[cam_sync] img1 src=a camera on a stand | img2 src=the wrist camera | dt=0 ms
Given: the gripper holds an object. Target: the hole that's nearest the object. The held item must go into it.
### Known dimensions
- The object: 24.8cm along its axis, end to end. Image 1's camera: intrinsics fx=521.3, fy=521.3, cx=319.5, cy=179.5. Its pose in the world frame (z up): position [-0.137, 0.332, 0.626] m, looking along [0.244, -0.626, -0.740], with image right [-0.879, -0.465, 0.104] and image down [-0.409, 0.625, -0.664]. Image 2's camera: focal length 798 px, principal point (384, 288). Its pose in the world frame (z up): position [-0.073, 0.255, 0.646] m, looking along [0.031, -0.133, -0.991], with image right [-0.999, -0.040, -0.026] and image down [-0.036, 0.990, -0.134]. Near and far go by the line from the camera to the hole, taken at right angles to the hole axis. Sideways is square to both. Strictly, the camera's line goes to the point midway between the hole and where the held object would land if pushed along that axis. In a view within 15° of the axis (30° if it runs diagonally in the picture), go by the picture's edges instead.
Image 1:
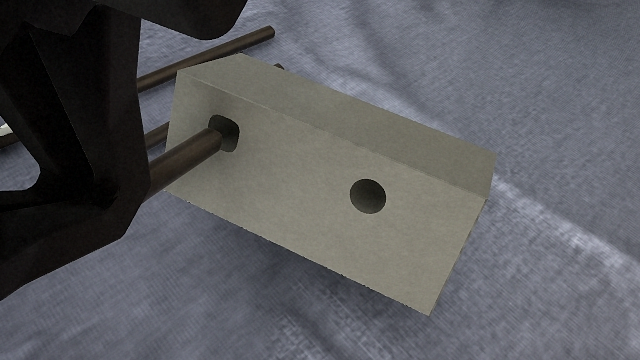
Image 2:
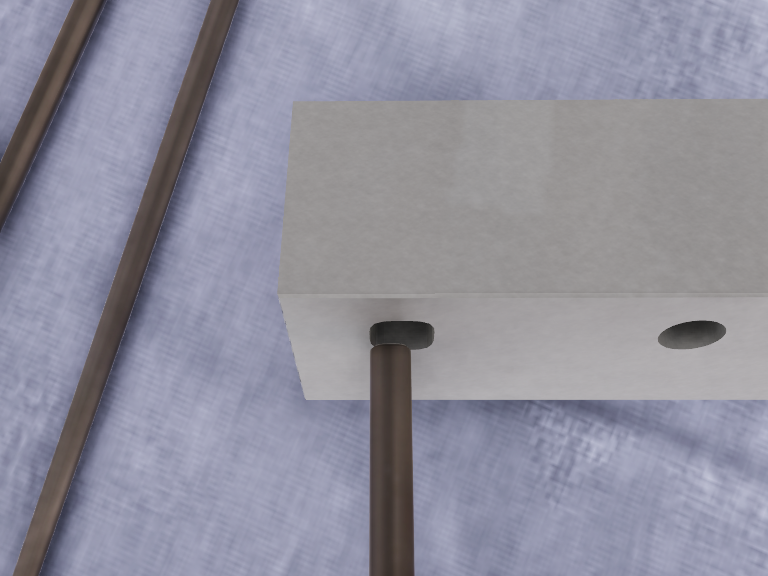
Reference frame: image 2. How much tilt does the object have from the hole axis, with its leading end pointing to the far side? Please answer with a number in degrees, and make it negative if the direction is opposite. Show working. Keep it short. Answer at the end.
If it were straight, the object would be seen about 65° from end-on
It's seen about 69° from end-on
Its back end leans 69 - 65 = 4° to the far side, so its leading end points to the near side
Answer: -4

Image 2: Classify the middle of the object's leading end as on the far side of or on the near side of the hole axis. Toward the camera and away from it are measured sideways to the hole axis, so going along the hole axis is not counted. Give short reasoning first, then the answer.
Image 2: leading end at (390, 349), hole at (401, 335)
Image 1: leading end at (213, 138), hole at (222, 133)
Let g be the gap along the axis, d the offset away from image 2's camera, and s the offset to the right in image 2
s ≈ -1.8 mm
In image 2 it looks 2.0 mm out along the axis: 0.9 g + 0.45 d = 2.0
In image 1 it looks 0.1 mm across the axis (down is positive): 0.7 d + 0.71 s = 0.1
Solving: g = 1.2 mm, d = 2.0 mm
Answer: Far side
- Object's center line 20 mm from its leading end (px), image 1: (169, 166)
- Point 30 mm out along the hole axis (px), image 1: (154, 168)
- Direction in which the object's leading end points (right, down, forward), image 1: [0.37, -0.41, 0.83]
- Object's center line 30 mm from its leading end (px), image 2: (391, 553)
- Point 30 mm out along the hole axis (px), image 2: (403, 536)
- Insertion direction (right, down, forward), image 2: [0.00, -0.87, 0.50]
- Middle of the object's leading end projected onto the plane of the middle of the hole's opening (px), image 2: (390, 341)
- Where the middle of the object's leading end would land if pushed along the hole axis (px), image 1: (216, 137)

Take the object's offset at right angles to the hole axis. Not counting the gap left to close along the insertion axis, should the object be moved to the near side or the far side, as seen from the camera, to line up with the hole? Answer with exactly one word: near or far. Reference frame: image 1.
near

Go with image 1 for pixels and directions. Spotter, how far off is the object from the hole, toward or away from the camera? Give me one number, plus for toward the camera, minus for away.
-2.6 mm
